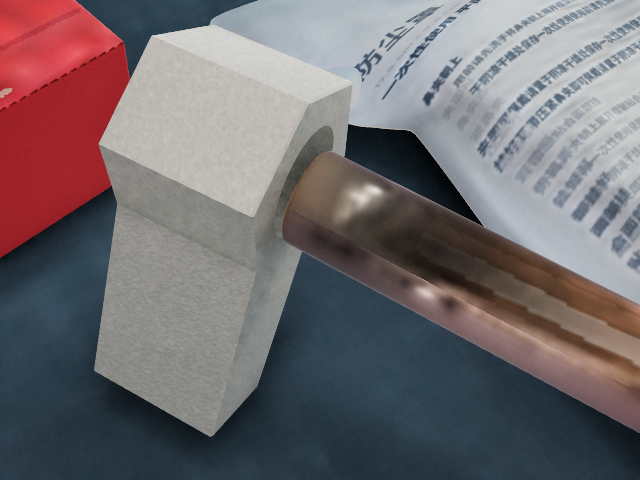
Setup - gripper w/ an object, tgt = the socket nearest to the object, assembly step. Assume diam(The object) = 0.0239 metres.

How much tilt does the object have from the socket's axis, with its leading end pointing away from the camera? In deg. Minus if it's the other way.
-1
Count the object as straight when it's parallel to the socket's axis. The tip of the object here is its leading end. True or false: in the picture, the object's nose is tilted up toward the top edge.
True
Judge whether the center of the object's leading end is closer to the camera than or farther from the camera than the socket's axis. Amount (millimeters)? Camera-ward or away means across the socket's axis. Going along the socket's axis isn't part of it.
1.0 mm closer
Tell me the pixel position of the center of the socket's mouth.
(305, 182)
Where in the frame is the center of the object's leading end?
(304, 194)
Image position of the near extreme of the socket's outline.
(288, 174)
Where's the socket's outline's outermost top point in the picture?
(330, 126)
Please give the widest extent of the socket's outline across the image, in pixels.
121
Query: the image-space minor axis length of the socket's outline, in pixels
34
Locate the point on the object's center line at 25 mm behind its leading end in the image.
(399, 243)
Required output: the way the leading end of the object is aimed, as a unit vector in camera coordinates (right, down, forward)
[-0.86, -0.46, 0.21]
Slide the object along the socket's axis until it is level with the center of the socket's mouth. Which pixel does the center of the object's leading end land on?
(299, 192)
